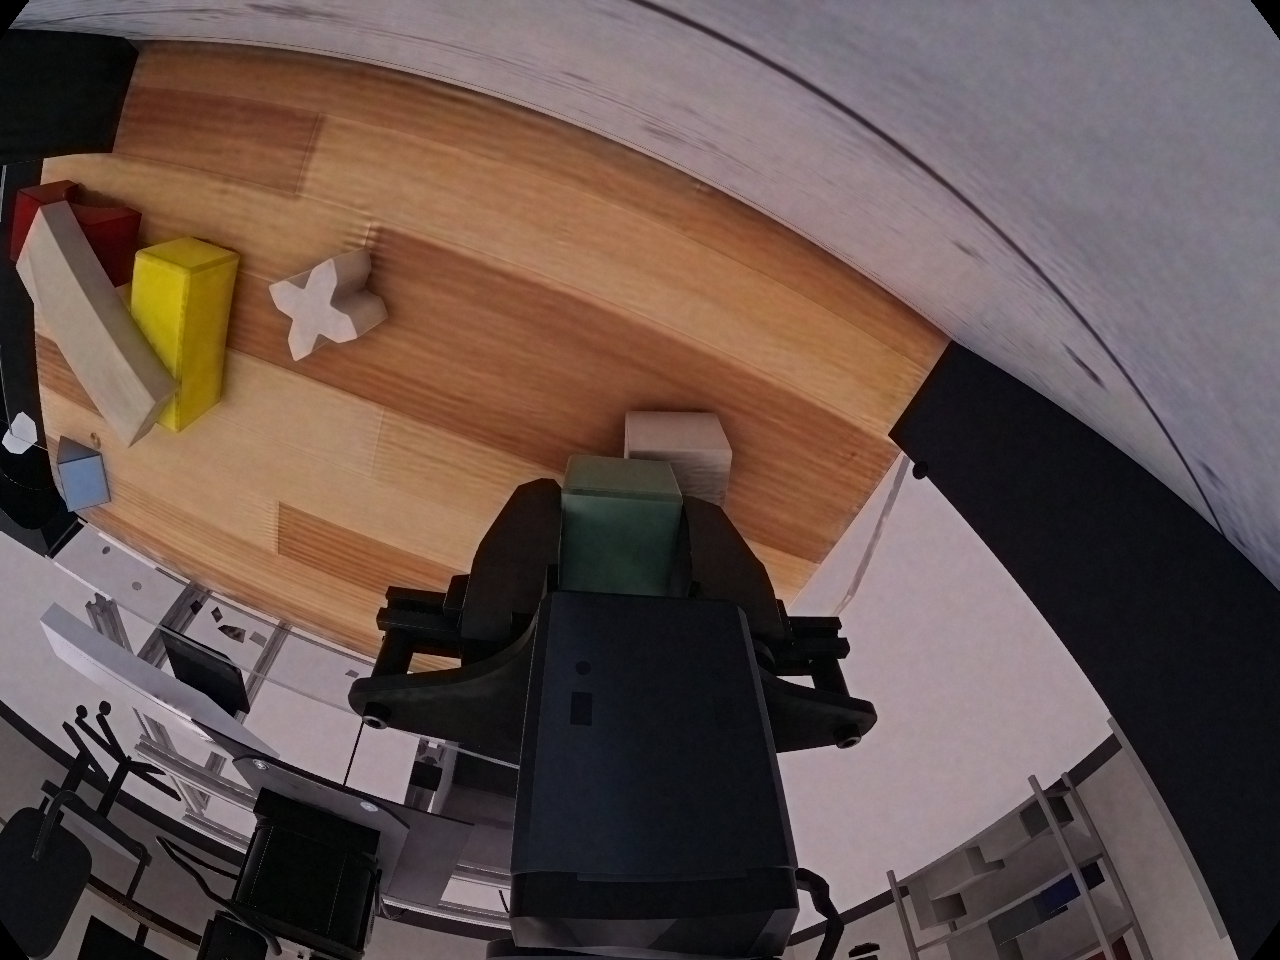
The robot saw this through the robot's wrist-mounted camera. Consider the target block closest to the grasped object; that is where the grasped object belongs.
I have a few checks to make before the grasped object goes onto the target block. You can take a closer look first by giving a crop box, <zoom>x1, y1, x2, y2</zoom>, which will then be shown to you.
<zoom>400, 330, 800, 730</zoom>
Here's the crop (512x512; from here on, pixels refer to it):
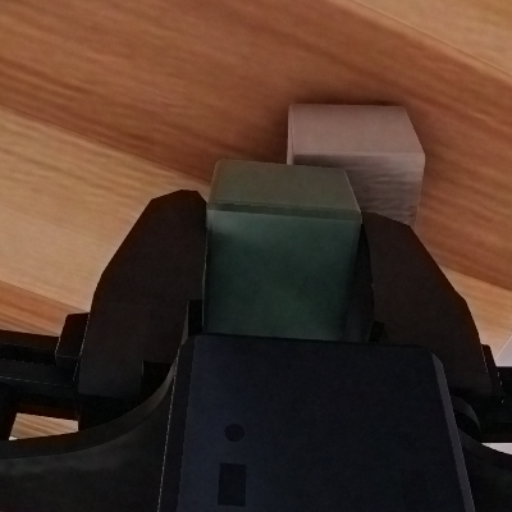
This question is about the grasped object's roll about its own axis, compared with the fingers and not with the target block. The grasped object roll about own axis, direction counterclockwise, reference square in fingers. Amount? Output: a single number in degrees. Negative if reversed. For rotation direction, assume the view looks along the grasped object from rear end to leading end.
1
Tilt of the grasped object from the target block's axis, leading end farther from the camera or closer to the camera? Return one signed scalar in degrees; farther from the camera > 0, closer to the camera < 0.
11
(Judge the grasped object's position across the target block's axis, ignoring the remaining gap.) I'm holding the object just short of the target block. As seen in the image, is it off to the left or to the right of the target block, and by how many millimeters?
To the left, 19 mm
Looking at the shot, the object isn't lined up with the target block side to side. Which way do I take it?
Right
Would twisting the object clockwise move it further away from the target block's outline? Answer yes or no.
Yes
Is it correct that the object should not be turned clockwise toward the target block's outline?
Yes
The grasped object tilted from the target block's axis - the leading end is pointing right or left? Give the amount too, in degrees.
left, 2°
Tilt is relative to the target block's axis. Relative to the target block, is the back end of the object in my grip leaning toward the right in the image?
Yes
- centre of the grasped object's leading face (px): (275, 224)
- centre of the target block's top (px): (355, 210)
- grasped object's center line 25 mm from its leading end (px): (278, 272)
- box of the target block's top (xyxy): [288, 152, 427, 261]
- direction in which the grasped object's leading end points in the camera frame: [-0.07, -0.33, 0.94]
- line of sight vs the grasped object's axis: 22°
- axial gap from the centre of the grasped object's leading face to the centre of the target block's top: 3 mm
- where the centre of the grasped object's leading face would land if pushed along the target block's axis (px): (275, 217)
